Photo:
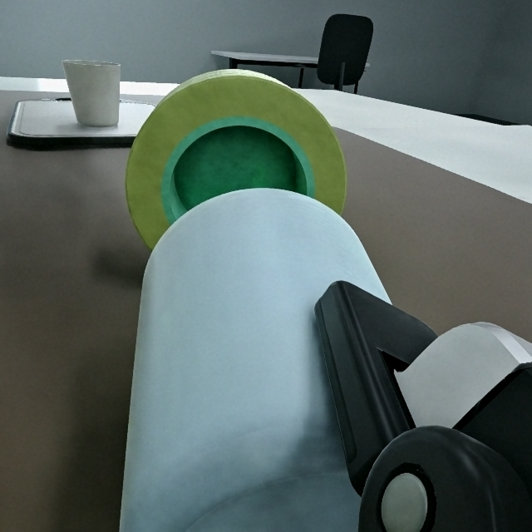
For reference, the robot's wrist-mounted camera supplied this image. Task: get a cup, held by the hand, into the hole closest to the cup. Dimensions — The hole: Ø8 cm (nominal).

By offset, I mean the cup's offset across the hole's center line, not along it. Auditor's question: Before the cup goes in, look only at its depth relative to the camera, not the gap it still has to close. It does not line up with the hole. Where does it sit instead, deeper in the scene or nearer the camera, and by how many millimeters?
Nearer the camera, 6 mm
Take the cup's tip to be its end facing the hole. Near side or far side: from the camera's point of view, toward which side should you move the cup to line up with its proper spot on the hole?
Far side
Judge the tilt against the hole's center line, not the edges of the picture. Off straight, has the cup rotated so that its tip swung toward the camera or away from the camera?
Away from the camera
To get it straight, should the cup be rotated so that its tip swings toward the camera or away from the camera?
Toward the camera
